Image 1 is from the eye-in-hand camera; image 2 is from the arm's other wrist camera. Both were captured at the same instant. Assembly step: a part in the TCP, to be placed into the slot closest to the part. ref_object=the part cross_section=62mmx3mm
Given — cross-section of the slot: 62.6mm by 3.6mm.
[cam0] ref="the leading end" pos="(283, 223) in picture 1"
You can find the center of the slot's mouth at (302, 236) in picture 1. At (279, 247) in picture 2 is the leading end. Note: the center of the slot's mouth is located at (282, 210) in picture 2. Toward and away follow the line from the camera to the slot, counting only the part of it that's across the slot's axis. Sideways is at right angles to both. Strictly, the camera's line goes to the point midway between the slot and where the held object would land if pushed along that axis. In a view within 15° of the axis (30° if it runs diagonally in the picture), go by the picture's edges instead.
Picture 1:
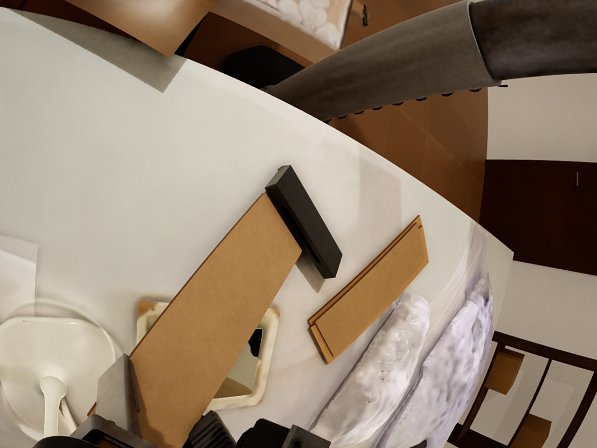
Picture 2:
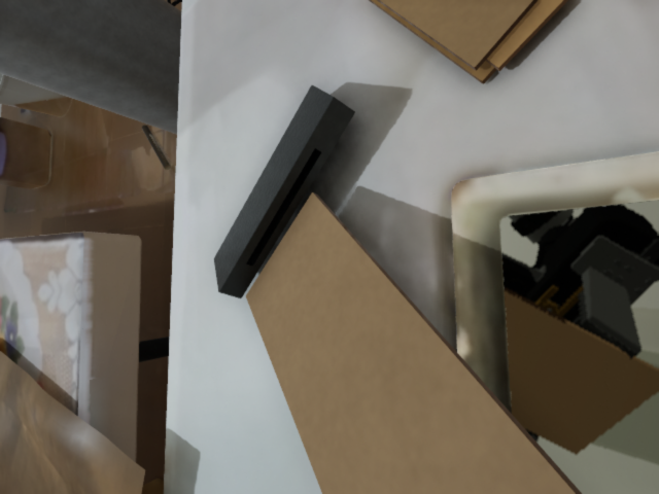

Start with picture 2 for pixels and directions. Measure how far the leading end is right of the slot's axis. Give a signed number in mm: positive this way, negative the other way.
-8.2
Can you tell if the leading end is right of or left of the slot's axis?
Left
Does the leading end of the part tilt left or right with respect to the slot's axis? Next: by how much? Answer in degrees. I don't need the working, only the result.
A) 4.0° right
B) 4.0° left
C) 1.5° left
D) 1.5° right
B
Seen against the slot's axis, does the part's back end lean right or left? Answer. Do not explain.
Right
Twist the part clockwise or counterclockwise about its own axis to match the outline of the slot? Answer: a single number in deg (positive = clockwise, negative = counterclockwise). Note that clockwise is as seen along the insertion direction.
-1.1
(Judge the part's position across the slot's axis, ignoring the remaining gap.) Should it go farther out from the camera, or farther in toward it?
Farther in toward the camera, 16.9 mm.
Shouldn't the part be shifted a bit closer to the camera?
Yes
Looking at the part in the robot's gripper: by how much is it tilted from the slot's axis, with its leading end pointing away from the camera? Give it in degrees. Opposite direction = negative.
-5.4
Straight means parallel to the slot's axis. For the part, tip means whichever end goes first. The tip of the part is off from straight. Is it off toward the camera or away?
toward
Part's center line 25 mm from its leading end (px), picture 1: (268, 244)
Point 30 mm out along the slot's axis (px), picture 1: (289, 262)
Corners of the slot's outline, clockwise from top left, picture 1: (281, 207), (284, 205), (320, 262), (317, 263)
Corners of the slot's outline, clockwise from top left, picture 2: (315, 148), (321, 152), (252, 266), (246, 263)
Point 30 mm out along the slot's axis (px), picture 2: (299, 243)
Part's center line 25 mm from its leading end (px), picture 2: (298, 279)
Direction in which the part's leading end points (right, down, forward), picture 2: [-0.41, -0.54, 0.74]
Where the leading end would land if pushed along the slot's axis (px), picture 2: (279, 246)
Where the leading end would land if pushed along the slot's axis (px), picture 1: (283, 223)
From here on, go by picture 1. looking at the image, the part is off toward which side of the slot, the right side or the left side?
the left side
